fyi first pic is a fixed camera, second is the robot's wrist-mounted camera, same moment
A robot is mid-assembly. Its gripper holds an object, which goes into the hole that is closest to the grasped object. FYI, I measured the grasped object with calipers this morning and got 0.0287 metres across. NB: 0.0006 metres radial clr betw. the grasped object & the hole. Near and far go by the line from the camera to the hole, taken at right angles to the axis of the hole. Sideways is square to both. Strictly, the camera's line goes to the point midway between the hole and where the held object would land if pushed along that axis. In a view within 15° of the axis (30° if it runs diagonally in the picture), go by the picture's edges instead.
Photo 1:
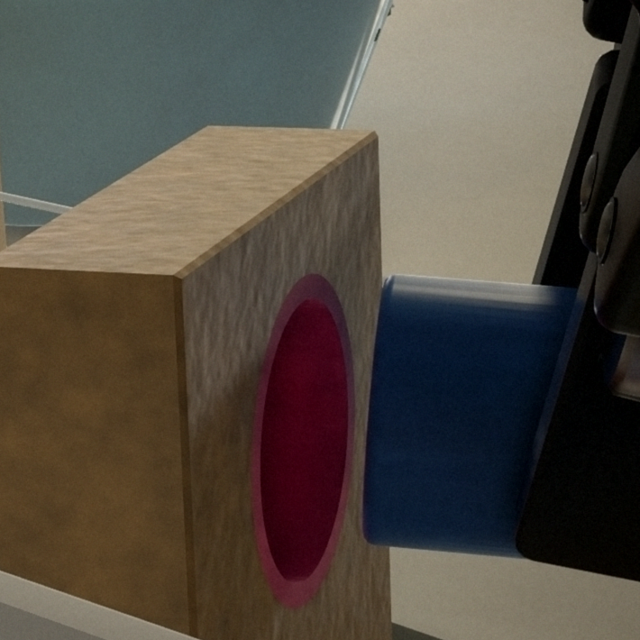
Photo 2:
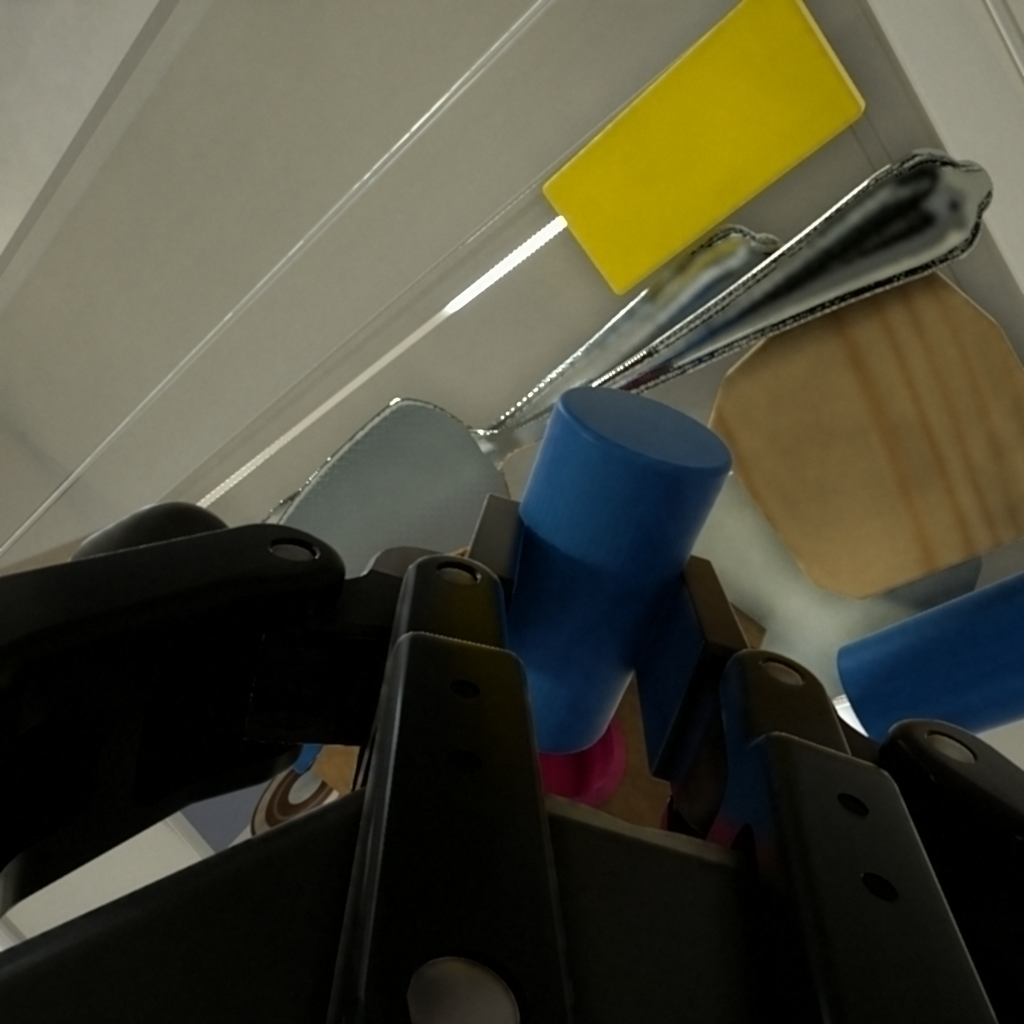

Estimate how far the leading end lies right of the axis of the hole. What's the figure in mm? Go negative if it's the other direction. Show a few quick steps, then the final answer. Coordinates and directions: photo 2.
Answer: Leading end at (534,697), hole at (546,723)
Gap along the axis ≈ 5.9 mm
Pushed straight in, it lands at (520,714)
Its miss has a component of 26.1 px left
Scale that way ≈ 5.27 px/mm
Offset = 26.1 / 5.27 = 5.0 mm
Answer: -5.0

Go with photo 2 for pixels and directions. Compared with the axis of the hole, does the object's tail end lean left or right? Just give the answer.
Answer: left

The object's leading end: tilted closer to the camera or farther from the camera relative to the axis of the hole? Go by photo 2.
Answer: closer
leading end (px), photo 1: (373,408)
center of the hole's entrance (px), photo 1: (306,440)
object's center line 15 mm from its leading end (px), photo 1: (516,420)
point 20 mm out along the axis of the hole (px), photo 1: (492,453)
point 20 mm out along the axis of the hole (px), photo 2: (598,664)
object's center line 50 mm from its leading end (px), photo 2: (629,466)
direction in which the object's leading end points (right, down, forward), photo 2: [-0.29, 0.84, 0.46]
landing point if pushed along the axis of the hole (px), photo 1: (320,405)

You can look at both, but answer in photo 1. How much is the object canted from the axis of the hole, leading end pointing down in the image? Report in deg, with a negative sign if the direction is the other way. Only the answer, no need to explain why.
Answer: -1
